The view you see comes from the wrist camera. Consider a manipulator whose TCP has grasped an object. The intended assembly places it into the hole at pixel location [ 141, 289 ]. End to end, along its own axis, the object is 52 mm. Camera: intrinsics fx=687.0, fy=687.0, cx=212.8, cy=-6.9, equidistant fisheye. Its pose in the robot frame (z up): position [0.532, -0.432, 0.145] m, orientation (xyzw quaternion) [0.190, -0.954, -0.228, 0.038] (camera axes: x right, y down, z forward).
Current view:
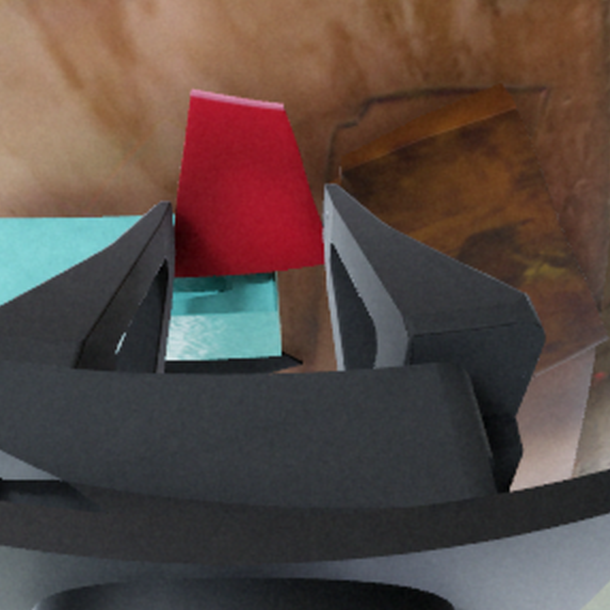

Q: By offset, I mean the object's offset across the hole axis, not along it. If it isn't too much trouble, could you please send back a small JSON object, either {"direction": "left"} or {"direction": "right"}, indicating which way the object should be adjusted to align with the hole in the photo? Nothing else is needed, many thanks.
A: {"direction": "left"}
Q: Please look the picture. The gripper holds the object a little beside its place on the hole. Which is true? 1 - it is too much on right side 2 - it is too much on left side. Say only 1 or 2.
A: 1
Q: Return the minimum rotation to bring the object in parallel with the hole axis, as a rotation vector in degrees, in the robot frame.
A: [-19, -11, 0]
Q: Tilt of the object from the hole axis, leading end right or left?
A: Left
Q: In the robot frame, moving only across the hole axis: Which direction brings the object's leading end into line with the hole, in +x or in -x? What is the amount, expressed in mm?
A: +x, 25.1 mm
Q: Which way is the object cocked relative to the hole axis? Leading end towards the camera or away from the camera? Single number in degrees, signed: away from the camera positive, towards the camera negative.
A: -21
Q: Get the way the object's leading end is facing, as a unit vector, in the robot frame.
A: [-0.48, 0.86, 0.18]
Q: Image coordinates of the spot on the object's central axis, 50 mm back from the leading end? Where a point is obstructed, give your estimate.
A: x=231, y=96
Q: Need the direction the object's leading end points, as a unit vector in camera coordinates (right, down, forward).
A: [0.11, 0.95, 0.28]
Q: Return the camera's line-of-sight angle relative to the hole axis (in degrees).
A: 29°
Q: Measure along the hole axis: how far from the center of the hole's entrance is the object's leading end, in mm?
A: 4.4 mm
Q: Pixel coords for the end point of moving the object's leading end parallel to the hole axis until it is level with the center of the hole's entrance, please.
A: x=252, y=280
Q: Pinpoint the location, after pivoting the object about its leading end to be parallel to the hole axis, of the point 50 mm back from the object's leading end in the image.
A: x=232, y=152
